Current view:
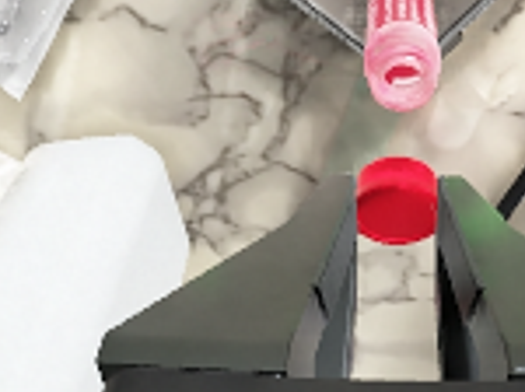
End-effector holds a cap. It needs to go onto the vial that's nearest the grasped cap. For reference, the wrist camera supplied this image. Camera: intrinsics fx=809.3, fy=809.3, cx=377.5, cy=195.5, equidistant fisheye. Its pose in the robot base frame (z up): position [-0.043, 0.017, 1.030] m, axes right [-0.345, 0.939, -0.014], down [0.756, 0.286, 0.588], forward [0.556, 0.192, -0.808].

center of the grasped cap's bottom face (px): (396, 182)
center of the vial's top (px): (402, 83)
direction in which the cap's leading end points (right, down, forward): [0.01, -0.76, 0.65]
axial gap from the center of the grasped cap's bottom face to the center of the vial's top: 35.3 mm
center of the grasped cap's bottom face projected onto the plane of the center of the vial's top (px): (396, 96)
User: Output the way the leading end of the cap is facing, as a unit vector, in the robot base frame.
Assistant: [-0.22, -0.08, -0.97]
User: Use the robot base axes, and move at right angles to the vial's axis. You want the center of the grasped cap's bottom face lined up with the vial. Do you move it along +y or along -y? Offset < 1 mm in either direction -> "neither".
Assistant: neither
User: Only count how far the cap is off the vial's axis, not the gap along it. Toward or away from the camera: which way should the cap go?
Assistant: Toward the camera
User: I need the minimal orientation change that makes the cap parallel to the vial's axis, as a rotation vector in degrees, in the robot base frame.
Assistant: [5, -13, 0]
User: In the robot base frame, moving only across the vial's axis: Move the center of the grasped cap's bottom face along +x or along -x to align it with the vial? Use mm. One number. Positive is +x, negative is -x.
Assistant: -3.8
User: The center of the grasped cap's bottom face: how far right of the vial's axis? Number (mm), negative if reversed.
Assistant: -1.7
